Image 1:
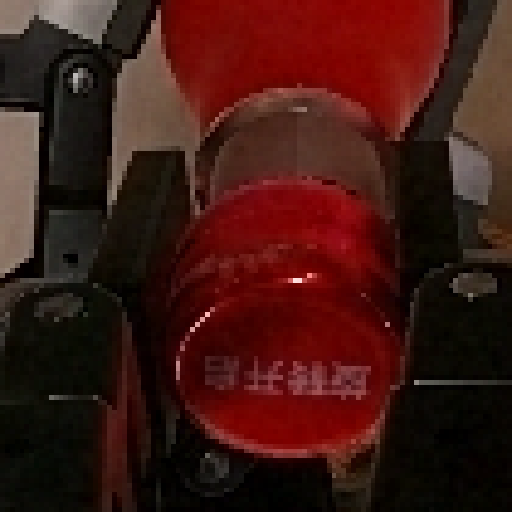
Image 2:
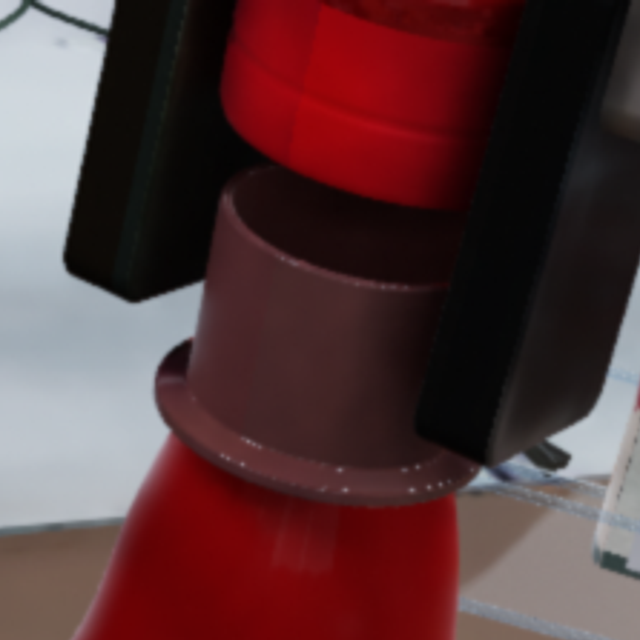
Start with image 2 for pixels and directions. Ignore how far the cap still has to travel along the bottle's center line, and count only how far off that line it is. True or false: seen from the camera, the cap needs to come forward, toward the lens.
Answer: True
